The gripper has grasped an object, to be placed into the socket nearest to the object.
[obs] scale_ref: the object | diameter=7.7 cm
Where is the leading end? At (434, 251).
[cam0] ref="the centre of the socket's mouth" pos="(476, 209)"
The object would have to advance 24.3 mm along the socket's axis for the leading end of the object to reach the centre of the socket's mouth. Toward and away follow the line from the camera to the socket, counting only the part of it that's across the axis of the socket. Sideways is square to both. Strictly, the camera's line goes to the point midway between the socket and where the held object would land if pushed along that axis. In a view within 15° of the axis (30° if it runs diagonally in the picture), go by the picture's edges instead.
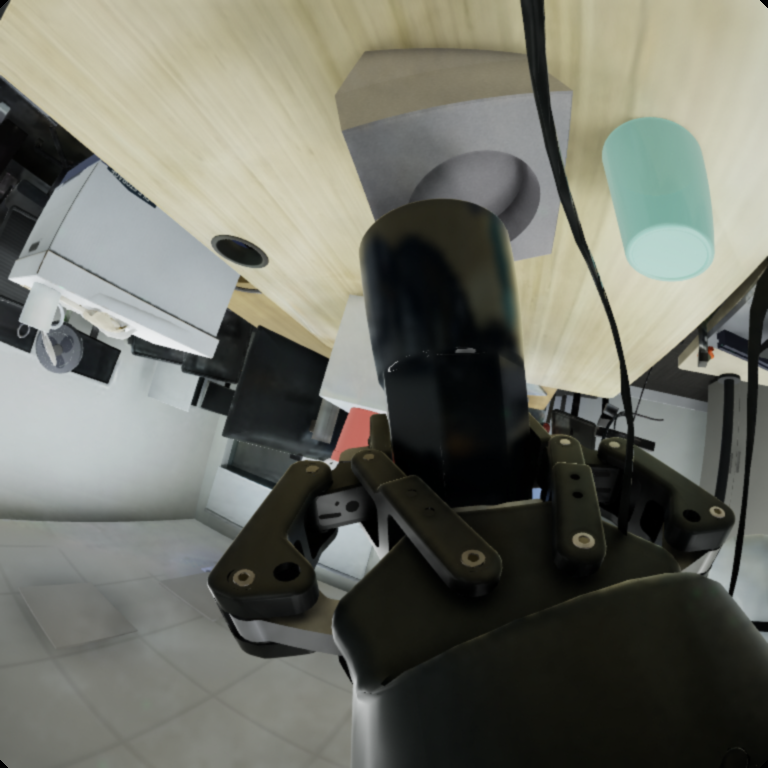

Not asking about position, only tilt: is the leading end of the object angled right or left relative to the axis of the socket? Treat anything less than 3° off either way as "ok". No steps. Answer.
Right
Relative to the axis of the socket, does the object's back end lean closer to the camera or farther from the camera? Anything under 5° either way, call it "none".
none
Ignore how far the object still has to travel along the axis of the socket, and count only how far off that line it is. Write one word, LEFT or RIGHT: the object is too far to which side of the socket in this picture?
LEFT
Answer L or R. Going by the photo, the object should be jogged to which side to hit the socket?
R
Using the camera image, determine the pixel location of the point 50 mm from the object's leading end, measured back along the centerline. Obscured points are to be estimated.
(447, 339)
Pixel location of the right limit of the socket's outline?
(539, 187)
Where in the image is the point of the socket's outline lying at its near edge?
(455, 156)
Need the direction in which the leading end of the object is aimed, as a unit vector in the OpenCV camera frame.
[-0.05, -0.95, 0.32]
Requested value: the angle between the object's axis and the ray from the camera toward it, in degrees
52°
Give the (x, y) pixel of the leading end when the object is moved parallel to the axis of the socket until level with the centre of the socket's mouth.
(424, 221)
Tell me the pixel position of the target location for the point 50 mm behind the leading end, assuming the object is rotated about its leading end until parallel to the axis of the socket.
(461, 332)
